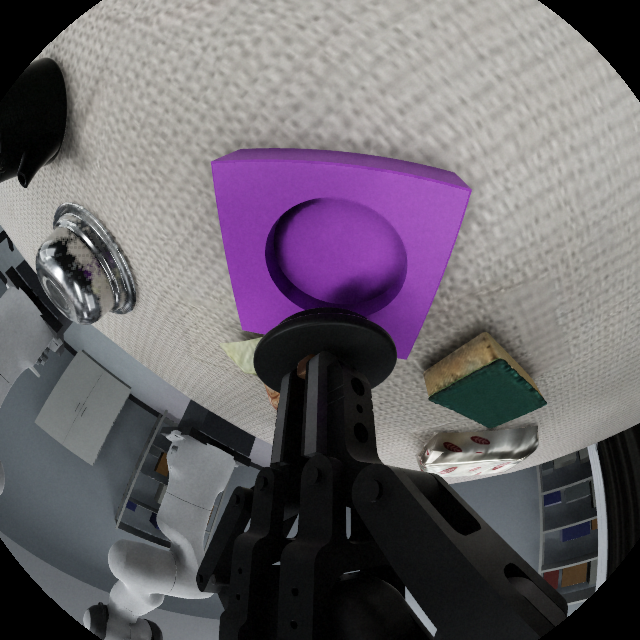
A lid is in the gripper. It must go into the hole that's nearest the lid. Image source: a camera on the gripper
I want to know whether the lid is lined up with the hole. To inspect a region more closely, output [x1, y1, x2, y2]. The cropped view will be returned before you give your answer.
[150, 120, 500, 470]
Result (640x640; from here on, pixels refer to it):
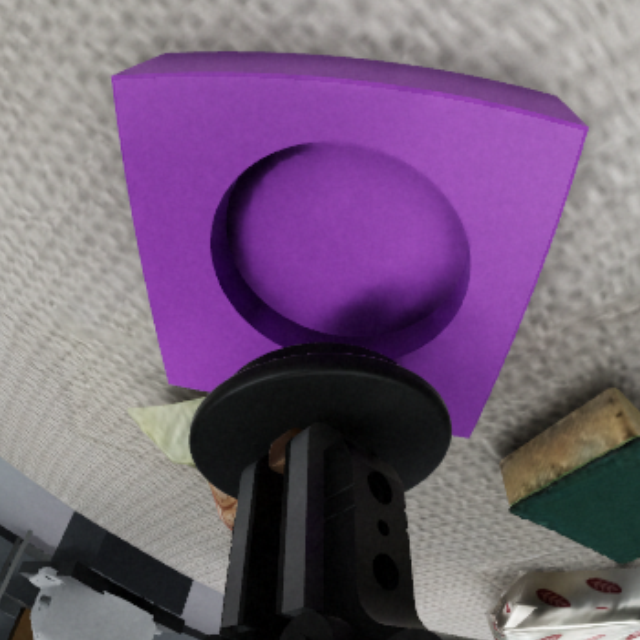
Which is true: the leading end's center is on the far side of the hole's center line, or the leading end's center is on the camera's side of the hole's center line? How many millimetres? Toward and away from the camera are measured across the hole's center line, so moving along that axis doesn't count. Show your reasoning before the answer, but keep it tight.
Leading end at (319, 413), hole at (336, 268)
Gap along the axis ≈ 22.1 mm
Pushed straight in, it lands at (334, 351)
Its miss has a component of 80.4 px away from the camera
Scale that way ≈ 3.06 px/mm
Offset = 80.4 / 3.06 = 26.3 mm
=> 26.3 mm to the far side
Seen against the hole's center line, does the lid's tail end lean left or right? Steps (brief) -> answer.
Leading end at (319, 413)
10 mm back along its center line: (321, 448)
If it were straight, that would be at (310, 447)
The difference has a component of 10.4 px right
At about 4.42 px/mm, that's 10.4 / 4.42 = 2.4 mm
Its tail end leans asin(2.4 / 10) = 14° that way, so its leading end points left
=> Right
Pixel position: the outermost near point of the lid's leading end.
(339, 341)
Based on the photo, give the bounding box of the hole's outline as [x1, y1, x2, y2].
[211, 141, 470, 364]
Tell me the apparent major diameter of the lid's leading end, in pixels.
201
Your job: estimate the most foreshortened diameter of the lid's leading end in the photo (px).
124
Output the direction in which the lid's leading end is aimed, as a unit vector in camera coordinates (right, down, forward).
[-0.04, -0.73, 0.68]
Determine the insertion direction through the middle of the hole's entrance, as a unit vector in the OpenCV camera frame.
[0.20, -0.70, 0.69]
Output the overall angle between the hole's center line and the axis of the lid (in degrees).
14
